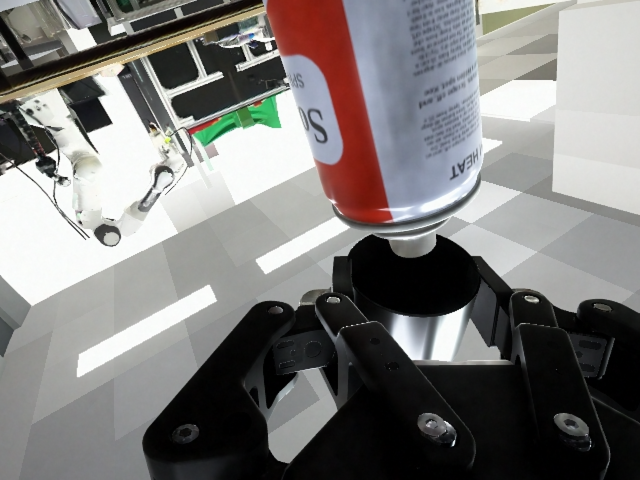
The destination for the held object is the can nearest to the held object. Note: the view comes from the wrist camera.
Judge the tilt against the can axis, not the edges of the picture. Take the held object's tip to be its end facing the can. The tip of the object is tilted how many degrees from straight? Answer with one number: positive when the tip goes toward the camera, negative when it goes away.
+3°

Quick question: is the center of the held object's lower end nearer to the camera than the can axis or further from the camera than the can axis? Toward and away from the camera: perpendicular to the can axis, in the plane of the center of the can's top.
further

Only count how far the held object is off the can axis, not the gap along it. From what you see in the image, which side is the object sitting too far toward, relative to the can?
The left

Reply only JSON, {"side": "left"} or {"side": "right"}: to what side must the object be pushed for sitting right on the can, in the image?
{"side": "right"}

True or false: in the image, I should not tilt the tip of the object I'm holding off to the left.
False

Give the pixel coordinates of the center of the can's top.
(413, 245)

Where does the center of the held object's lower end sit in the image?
(411, 266)

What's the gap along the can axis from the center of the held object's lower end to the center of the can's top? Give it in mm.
11.4 mm

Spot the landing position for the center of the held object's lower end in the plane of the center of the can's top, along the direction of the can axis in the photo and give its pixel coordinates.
(406, 243)
